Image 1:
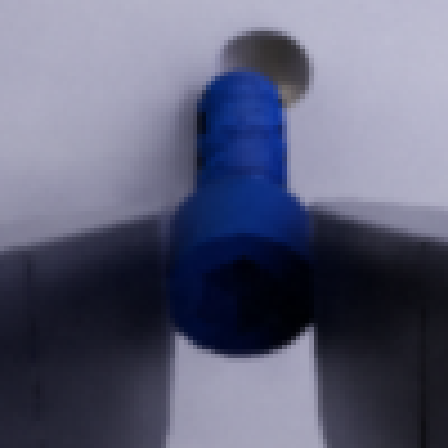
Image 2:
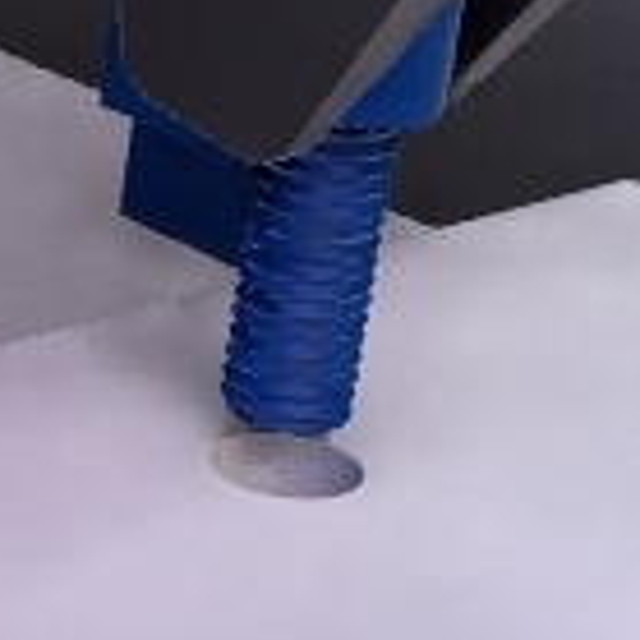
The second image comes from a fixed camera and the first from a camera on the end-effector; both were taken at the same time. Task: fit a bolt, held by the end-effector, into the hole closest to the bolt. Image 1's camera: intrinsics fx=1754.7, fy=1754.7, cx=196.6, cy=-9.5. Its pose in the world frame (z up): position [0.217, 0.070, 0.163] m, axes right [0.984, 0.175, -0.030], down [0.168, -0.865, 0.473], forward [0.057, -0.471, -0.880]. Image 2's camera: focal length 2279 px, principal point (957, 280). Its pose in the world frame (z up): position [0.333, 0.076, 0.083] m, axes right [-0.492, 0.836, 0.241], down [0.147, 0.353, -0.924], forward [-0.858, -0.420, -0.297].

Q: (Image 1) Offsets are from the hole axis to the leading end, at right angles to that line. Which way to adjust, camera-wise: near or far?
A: Near.
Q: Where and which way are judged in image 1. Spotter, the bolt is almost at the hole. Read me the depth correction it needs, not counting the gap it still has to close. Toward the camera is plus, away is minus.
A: +2.1 mm
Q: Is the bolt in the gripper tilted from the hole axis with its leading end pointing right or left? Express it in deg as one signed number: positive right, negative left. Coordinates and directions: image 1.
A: -1
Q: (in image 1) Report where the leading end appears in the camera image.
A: (240, 107)
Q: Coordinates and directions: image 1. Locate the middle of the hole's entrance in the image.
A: (262, 73)
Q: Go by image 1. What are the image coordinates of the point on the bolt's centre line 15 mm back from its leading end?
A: (241, 199)
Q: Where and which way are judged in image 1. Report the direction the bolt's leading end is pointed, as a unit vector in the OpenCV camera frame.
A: [0.02, -0.47, 0.88]
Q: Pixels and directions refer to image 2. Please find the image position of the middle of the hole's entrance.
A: (288, 464)
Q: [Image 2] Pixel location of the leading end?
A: (285, 405)
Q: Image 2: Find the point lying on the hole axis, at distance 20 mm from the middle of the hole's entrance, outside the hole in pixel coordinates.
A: (340, 159)
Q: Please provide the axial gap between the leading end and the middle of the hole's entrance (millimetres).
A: 2.6
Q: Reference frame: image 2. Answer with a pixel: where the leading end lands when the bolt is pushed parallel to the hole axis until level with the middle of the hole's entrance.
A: (279, 443)
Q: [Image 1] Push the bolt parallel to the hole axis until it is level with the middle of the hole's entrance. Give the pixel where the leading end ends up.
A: (241, 92)
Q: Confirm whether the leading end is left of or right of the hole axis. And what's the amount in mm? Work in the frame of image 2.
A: 0.7 mm left
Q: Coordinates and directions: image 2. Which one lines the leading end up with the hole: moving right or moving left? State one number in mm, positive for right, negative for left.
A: 0.7
